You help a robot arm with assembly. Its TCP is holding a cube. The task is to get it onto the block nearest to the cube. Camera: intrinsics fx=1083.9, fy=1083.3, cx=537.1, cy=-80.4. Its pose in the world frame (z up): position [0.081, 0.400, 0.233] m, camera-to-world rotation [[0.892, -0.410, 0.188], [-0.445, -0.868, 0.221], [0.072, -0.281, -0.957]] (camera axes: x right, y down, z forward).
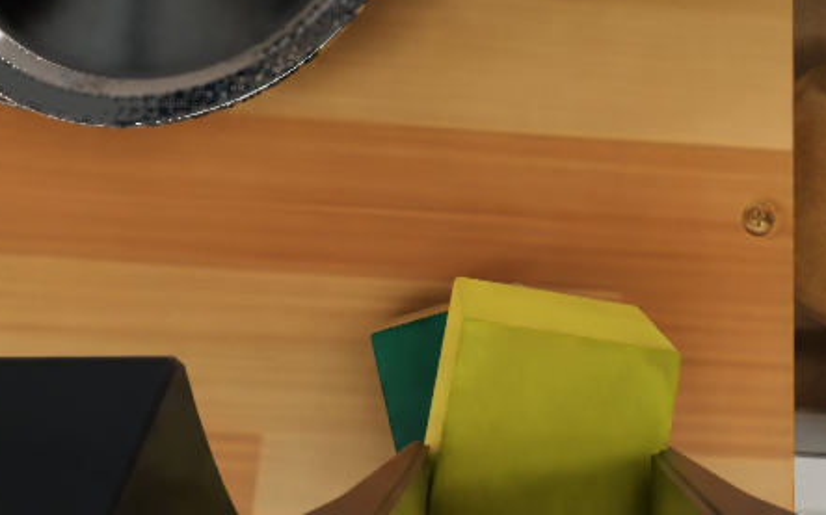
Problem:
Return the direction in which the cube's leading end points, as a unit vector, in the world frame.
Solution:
[0.04, 0.16, -0.99]
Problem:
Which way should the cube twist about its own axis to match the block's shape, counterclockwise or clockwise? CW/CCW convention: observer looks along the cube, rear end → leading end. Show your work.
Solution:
Across its leading end, its midline runs from (436, 373) to (623, 402)
Matched to the block, that would run from (437, 415) to (621, 360)
So it's rolled about 24° clockwise
Final answer: counterclockwise
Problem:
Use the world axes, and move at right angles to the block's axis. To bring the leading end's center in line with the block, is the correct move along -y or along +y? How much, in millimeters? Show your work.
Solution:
Move right ≈ -9.0 mm, along [0.89, -0.45, 0.00]
Move down in the image ≈ 3.9 mm, along [-0.45, -0.89, 0.00]
y: -9.0 × -0.45 + 3.9 × -0.89 = 0.6 mm
Final answer: +y, 0.6 mm
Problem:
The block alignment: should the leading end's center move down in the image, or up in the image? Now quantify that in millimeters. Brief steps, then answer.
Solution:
Leading end at (530, 387), block at (470, 395)
Gap along the axis ≈ 22.9 mm
Pushed straight on, it lands at (522, 370)
Its miss has a component of 24.4 px up in the image
Scale that way ≈ 6.2 px/mm
Offset = 24.4 / 6.2 = 3.9 mm
Final answer: down, 3.9 mm
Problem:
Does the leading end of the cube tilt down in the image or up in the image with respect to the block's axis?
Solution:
up
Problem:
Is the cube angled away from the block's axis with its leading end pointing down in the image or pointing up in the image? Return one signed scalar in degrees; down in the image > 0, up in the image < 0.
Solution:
-9
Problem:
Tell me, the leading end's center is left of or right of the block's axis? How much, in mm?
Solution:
right, 9.0 mm
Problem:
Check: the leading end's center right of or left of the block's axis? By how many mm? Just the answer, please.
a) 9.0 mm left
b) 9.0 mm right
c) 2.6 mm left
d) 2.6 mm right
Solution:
b
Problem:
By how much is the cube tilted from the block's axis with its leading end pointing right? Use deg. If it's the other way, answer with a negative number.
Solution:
-2
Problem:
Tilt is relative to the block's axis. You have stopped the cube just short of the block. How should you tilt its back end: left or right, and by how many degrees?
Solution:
Left, 2°
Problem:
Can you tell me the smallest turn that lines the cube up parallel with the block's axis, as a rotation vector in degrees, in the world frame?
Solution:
[-9, 2, 0]
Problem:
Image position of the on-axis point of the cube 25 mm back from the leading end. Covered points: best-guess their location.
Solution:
(550, 444)
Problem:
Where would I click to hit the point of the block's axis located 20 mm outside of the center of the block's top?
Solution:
(472, 413)
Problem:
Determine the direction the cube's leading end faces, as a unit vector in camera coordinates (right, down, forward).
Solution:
[-0.11, 0.13, 0.99]
